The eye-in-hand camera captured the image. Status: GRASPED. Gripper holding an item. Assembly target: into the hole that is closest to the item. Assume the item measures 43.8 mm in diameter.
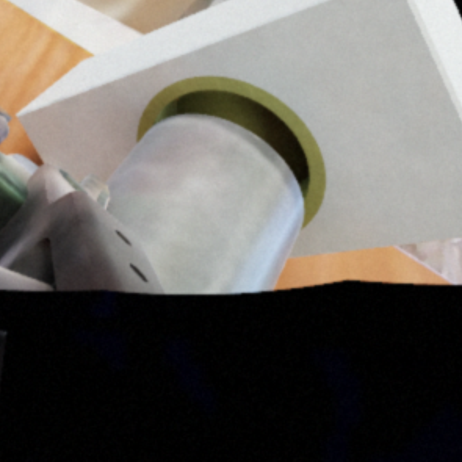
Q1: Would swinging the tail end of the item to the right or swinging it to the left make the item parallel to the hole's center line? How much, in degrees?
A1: 0.8° right
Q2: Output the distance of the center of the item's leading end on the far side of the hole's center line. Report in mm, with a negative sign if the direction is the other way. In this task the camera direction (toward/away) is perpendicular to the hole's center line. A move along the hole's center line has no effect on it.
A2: -3.3
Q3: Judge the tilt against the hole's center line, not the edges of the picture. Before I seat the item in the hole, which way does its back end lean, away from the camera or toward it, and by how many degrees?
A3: Away from the camera, by 5.7 degrees.
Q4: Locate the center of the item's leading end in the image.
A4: x=215, y=188
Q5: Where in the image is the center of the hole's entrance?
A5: x=224, y=163
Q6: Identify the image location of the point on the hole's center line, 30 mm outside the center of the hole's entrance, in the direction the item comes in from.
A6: x=183, y=231
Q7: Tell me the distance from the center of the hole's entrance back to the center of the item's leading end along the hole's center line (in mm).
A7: 14.6
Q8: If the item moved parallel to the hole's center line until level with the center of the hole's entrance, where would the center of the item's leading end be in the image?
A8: x=233, y=158
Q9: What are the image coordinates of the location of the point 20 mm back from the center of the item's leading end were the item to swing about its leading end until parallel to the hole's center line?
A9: x=185, y=237
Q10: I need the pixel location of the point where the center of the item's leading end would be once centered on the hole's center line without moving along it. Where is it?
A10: x=206, y=194
